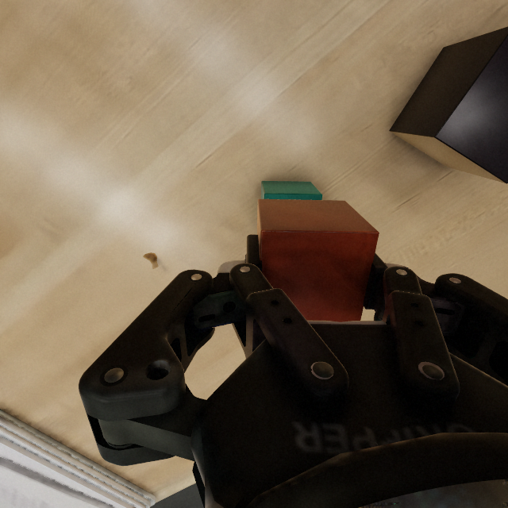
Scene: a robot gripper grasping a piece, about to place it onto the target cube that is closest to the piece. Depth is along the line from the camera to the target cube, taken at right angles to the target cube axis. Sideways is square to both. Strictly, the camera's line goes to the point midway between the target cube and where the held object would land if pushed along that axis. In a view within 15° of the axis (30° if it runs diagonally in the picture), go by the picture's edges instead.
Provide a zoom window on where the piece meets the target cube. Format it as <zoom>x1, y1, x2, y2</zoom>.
<zoom>190, 130, 400, 340</zoom>
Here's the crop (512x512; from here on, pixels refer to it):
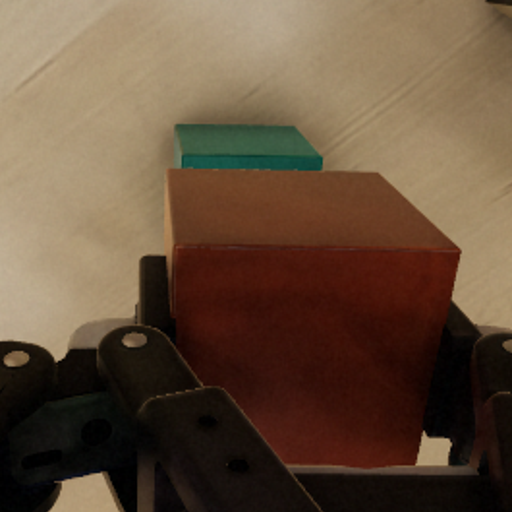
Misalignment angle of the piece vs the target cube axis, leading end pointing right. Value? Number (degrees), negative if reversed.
0
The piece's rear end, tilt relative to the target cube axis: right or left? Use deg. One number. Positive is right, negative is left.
0
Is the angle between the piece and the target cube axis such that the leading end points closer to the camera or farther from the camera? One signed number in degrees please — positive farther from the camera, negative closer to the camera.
0
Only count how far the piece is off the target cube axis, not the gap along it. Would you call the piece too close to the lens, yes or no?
Yes
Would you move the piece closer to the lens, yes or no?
No
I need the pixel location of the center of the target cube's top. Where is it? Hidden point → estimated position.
(248, 223)
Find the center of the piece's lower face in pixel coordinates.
(263, 269)
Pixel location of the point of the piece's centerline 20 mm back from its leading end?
(276, 304)
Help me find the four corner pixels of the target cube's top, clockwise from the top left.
(182, 154), (325, 156), (309, 287), (177, 285)
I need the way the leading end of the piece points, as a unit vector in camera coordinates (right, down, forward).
[-0.01, -0.43, 0.90]
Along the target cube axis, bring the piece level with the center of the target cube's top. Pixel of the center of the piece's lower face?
(235, 196)
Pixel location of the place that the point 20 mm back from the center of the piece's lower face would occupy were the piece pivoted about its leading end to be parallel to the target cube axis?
(277, 304)
